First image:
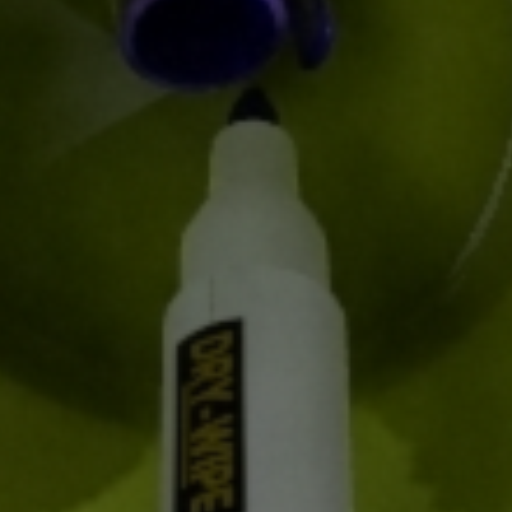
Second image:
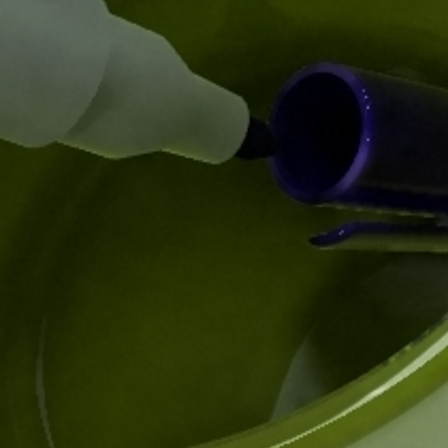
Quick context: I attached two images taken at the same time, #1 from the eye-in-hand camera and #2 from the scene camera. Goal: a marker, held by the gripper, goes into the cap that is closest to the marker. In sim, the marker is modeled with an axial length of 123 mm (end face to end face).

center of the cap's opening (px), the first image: [204, 33]
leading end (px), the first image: [252, 90]
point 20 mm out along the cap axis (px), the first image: [240, 194]
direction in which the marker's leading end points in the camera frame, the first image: [-0.07, -0.77, 0.64]
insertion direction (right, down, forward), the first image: [-0.23, -0.78, 0.59]
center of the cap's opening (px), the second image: [315, 132]
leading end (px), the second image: [275, 148]
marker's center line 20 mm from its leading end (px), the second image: [128, 93]
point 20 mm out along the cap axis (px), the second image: [181, 109]
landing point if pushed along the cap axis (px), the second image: [326, 155]
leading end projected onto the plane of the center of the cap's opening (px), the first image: [238, 29]
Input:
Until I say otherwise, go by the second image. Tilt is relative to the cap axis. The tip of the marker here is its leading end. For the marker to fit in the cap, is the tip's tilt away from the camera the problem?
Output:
No
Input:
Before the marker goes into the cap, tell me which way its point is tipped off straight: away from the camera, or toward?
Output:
Toward
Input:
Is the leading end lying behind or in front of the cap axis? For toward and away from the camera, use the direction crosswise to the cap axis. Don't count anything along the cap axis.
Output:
in front
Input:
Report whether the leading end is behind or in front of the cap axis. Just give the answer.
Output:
in front
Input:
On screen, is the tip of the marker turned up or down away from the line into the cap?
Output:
down
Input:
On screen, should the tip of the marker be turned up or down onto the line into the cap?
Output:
up
